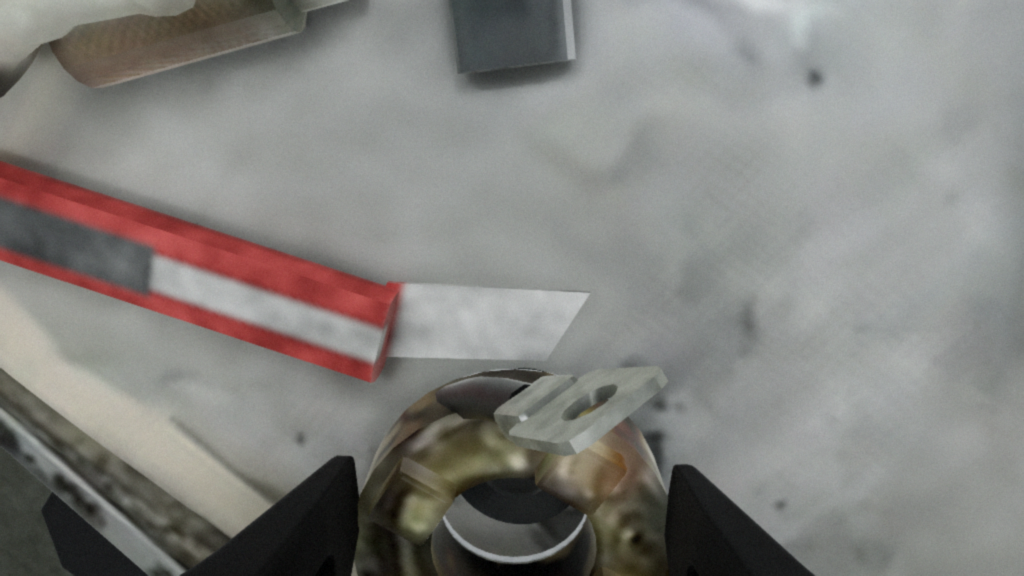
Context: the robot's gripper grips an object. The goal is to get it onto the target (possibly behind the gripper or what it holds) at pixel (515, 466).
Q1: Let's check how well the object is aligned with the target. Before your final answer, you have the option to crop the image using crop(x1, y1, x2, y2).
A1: crop(340, 156, 760, 576)
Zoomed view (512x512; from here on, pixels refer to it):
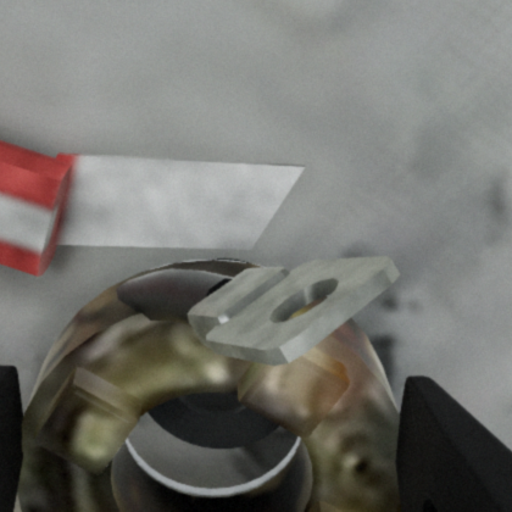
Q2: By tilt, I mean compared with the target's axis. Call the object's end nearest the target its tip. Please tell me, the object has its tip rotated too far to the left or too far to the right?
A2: Too far to the left.
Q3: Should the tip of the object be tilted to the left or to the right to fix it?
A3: The tip should be tilted to the right.
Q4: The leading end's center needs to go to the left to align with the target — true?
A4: Yes
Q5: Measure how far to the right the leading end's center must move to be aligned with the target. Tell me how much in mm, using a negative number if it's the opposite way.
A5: -1.0
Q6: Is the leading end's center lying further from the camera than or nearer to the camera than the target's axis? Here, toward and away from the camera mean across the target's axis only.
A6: Further
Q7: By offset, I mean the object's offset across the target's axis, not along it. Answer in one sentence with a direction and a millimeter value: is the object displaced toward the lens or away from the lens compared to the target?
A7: It is displaced 4.0 mm away from the lens.
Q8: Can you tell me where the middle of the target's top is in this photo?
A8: (214, 377)
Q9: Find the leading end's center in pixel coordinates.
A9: (212, 413)
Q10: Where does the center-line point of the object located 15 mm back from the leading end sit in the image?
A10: (211, 479)
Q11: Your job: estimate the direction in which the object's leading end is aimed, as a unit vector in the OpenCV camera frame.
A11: [0.01, -0.31, 0.95]
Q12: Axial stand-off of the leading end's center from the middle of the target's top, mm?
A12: 3.3 mm
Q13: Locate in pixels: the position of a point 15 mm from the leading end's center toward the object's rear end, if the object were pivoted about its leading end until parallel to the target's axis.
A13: (198, 477)
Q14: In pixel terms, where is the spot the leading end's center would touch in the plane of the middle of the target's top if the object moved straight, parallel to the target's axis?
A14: (215, 401)
